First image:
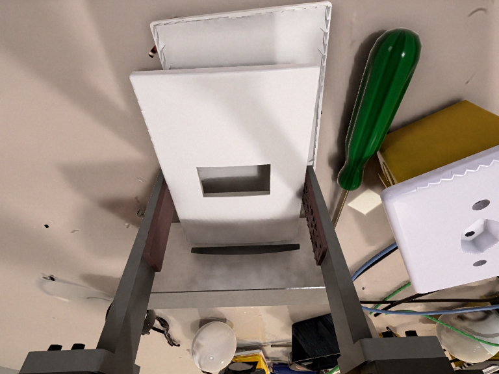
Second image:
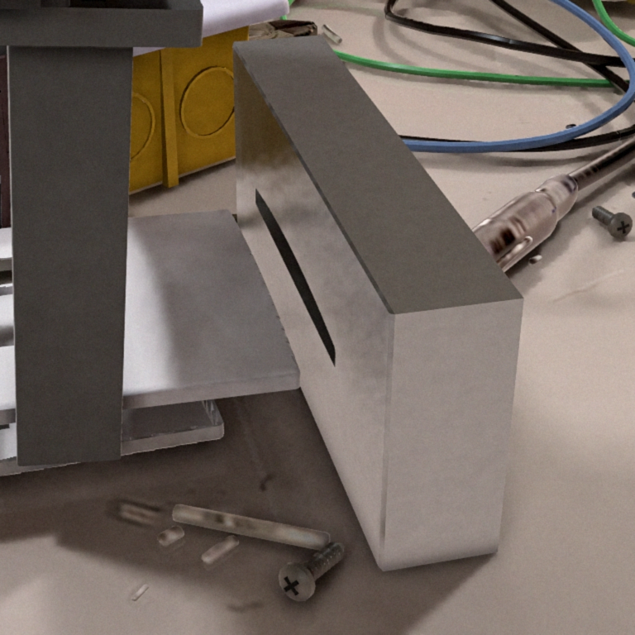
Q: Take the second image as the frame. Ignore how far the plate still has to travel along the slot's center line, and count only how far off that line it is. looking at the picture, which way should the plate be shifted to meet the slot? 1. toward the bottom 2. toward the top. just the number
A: 2

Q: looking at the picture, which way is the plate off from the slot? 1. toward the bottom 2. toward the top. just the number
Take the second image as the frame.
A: 1

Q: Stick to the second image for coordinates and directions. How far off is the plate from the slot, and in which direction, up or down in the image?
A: 4.2 mm down
